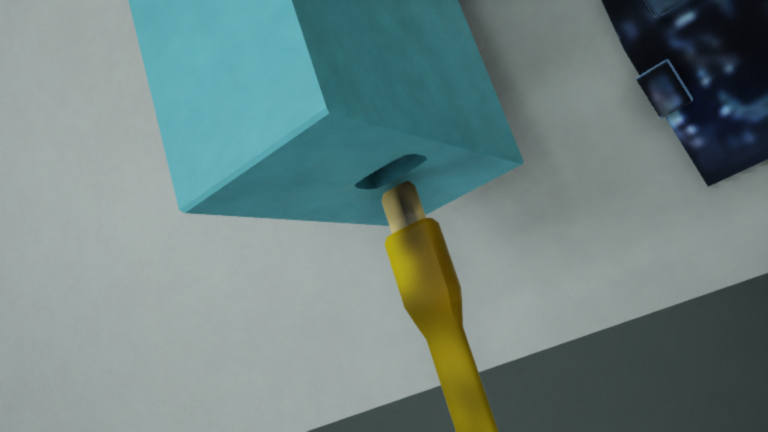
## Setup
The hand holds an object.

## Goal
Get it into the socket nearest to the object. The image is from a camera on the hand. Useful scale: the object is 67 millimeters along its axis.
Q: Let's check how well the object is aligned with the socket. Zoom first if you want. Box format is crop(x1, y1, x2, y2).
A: crop(210, 60, 550, 400)
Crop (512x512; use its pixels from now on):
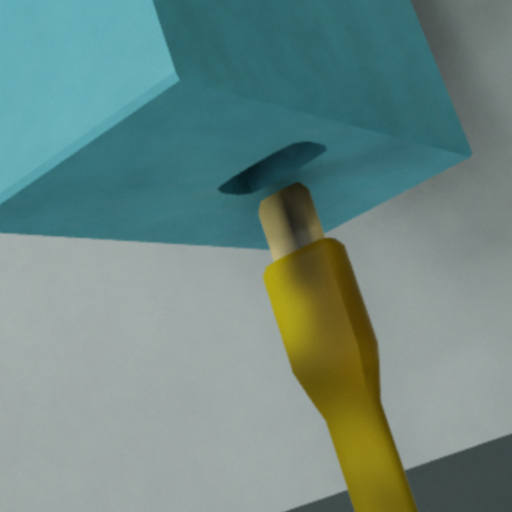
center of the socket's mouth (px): (272,169)
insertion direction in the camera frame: [-0.30, -0.91, 0.28]
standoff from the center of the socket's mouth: 1.2 mm
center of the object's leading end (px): (280,193)
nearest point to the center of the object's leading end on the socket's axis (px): (275,179)
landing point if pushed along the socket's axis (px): (277,183)
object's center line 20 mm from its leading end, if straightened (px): (342,372)
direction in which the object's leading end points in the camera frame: [-0.29, -0.91, 0.28]
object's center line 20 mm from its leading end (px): (340,373)
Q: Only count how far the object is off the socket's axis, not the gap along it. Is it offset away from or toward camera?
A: Away
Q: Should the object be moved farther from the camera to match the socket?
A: No
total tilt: 1°
